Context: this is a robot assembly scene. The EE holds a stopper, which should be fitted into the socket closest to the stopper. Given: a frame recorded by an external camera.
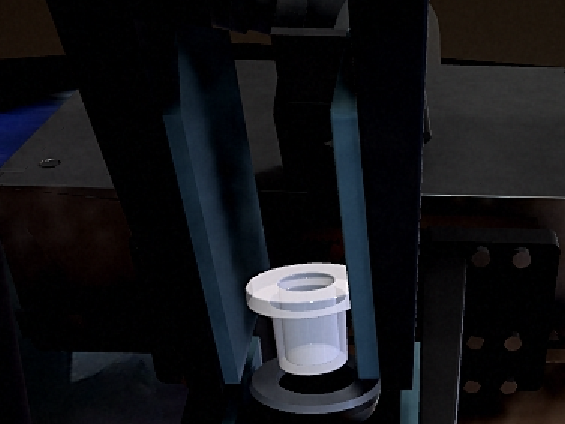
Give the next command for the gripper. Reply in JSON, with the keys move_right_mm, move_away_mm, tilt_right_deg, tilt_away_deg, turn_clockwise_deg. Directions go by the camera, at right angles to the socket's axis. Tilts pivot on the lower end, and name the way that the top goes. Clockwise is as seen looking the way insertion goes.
{"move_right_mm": 0.3, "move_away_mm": -1.8, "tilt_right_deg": 3, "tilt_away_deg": -1, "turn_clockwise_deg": 0}
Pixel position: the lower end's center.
x=313, y=360
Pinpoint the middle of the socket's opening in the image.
x=316, y=376
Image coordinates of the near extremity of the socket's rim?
x=316, y=393
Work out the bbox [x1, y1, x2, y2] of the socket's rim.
[278, 360, 353, 393]
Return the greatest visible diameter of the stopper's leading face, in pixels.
69 px
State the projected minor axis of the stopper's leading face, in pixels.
28 px
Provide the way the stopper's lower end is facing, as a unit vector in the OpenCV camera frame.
[0.03, 0.93, 0.36]
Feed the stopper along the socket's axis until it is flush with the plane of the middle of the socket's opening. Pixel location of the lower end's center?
x=313, y=371
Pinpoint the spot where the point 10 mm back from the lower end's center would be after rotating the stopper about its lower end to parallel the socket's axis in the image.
x=311, y=297
